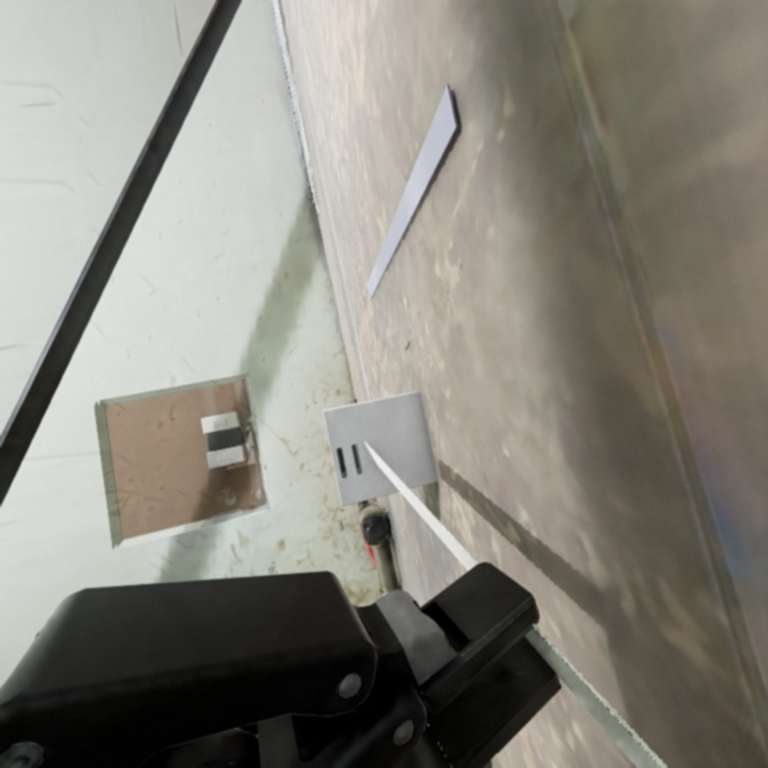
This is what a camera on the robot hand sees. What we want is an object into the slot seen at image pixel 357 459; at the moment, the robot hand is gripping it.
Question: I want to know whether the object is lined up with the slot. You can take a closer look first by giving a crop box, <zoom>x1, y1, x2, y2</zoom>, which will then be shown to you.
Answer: <zoom>320, 410, 420, 510</zoom>
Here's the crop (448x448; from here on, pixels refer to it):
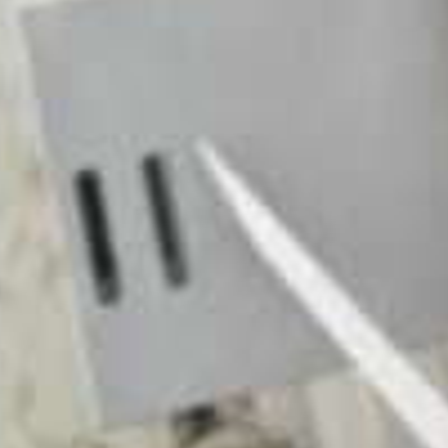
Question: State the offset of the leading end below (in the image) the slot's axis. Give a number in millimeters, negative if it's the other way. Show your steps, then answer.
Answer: Leading end at (229, 192), slot at (166, 220)
Gap along the axis ≈ 21.0 mm
Pushed straight in, it lands at (212, 175)
Its miss has a component of 43.7 px toward the top of the picture
Scale that way ≈ 5.58 px/mm
Offset = 43.7 / 5.58 = 7.8 mm
Answer: -7.8
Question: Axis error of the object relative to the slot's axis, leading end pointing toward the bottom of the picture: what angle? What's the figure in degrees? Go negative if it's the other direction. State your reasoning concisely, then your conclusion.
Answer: Leading end at (229, 192)
50 mm back along its center line: (326, 301)
If it were straight, that would be at (284, 247)
The difference has a component of 56.7 px toward the bottom of the picture
At about 7.38 px/mm, that's 56.7 / 7.38 = 7.7 mm
Its tail end leans asin(7.7 / 50) = 9° that way, so its leading end points toward the top of the picture
Answer: -9
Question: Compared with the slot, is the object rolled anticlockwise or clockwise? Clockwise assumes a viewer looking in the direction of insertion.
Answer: Anticlockwise
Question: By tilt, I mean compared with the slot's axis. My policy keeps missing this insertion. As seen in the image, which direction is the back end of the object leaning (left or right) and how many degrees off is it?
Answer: Right, 7 degrees
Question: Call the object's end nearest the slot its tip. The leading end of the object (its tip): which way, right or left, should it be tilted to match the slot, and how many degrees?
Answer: Right, 7°
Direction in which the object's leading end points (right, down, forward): [-0.30, -0.11, 0.95]
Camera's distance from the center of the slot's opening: 28.6 cm
